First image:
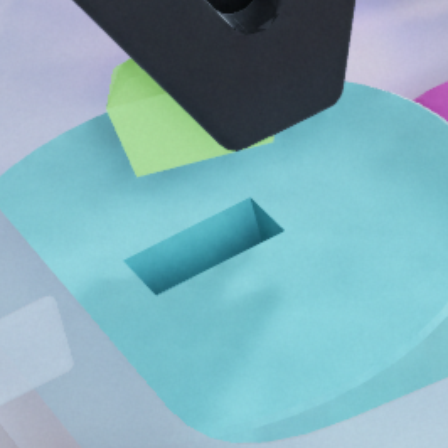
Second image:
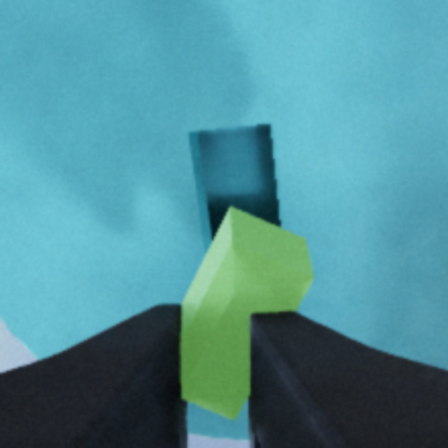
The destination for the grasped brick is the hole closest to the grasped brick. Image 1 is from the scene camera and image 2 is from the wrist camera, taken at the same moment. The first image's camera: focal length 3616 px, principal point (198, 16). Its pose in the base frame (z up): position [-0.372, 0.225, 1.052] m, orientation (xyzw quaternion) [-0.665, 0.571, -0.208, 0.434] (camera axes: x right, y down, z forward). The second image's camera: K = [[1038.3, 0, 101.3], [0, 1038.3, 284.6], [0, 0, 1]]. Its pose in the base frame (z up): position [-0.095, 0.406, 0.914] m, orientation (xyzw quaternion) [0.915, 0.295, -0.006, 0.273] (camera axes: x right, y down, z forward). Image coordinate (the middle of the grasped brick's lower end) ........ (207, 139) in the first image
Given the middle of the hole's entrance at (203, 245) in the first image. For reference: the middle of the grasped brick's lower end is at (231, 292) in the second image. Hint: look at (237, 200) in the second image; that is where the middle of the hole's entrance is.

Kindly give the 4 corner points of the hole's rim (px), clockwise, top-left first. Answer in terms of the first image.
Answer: (122, 260), (250, 197), (285, 230), (156, 295)
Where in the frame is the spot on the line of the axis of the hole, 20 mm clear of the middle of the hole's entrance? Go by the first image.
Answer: (164, 103)
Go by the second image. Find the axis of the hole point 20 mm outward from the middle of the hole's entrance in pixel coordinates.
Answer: (224, 294)
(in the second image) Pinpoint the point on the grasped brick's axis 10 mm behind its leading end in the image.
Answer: (233, 337)
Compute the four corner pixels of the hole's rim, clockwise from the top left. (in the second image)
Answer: (187, 132), (270, 123), (284, 265), (207, 271)
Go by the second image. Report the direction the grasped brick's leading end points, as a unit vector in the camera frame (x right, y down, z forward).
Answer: [0.10, -0.40, 0.91]
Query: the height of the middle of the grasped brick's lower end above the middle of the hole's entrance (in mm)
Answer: 13.2 mm
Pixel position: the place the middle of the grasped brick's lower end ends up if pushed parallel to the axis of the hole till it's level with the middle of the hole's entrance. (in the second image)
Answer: (239, 231)
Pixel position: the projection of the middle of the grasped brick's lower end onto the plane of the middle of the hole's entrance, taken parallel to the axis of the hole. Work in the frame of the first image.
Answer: (232, 232)
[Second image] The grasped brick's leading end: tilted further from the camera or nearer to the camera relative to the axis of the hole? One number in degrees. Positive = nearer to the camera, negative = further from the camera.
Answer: -7
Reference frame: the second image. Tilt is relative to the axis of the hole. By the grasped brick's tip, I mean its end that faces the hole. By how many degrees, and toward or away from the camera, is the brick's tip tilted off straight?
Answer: 7 degrees, away from the camera.
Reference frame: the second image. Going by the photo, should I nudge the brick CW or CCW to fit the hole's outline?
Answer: Nudge it 32° CCW.
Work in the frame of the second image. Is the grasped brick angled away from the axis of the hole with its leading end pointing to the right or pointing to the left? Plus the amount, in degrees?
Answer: left, 4°
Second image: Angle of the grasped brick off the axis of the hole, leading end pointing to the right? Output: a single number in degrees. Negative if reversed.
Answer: -4
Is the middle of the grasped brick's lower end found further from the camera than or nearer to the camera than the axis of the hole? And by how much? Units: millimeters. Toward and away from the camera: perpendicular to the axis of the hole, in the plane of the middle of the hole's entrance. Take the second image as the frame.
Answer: further, 3.7 mm
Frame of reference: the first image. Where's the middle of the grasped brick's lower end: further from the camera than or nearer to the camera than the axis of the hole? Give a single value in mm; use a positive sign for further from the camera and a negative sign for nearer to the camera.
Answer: 1.0
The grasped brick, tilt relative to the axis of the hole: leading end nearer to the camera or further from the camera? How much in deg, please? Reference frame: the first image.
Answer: nearer, 3°
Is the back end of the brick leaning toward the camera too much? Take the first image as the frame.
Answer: No
